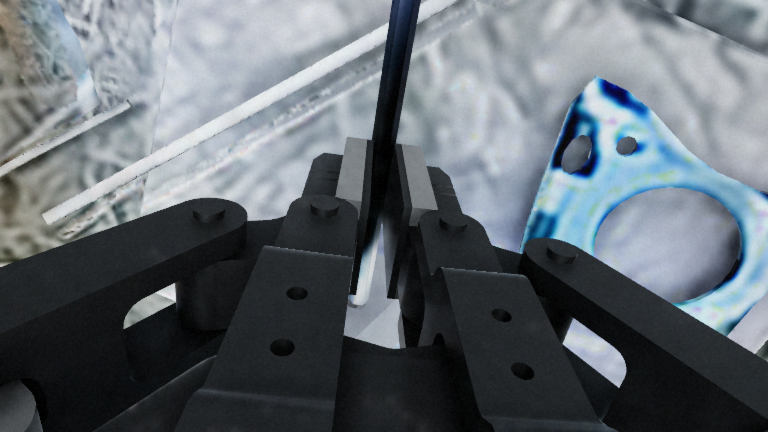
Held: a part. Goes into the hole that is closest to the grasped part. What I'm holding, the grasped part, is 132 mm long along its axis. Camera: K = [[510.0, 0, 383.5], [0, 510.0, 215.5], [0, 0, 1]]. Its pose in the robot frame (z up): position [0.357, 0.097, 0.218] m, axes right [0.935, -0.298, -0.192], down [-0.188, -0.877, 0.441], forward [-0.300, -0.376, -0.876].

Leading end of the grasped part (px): x=358, y=298
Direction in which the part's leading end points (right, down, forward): [-0.15, 0.83, 0.55]
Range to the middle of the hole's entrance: 16.5 cm
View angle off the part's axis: 47°

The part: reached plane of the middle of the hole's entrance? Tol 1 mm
No
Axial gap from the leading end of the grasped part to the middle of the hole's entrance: 6 mm
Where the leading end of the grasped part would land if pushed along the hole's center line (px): x=353, y=312

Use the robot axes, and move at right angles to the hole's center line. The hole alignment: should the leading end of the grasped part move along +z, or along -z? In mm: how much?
-z, 5 mm

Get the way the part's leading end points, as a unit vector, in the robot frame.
[-0.46, -0.89, -0.09]

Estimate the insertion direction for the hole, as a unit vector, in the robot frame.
[-0.58, -0.81, 0.00]

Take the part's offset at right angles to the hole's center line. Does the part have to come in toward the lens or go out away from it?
out

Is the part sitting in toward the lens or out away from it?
in

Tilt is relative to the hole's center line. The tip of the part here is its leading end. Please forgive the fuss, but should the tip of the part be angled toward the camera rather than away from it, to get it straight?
Yes

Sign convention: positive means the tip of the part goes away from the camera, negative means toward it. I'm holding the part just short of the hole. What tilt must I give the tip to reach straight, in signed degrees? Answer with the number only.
-5

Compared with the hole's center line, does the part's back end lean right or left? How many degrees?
Left, 9°

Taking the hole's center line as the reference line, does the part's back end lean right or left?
Left
